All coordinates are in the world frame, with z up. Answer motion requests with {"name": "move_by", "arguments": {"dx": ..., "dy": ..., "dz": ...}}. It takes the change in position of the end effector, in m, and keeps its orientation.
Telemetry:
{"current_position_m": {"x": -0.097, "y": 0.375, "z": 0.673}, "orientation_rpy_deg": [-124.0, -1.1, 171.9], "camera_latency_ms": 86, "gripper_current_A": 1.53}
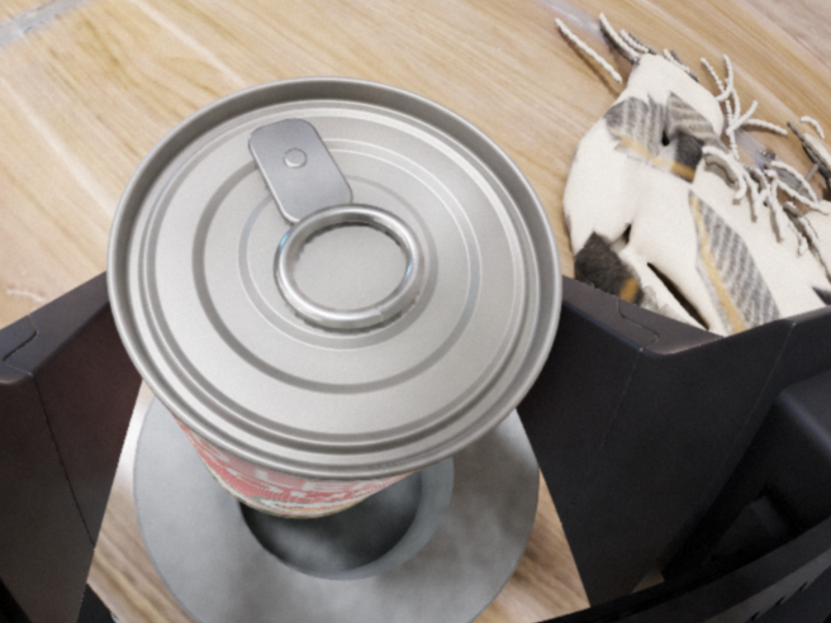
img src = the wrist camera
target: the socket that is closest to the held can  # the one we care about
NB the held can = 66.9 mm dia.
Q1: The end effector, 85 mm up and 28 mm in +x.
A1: {"name": "move_by", "arguments": {"dx": 0.028, "dy": 0.000, "dz": 0.085}}

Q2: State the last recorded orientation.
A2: [-124.0, -1.1, 171.9]
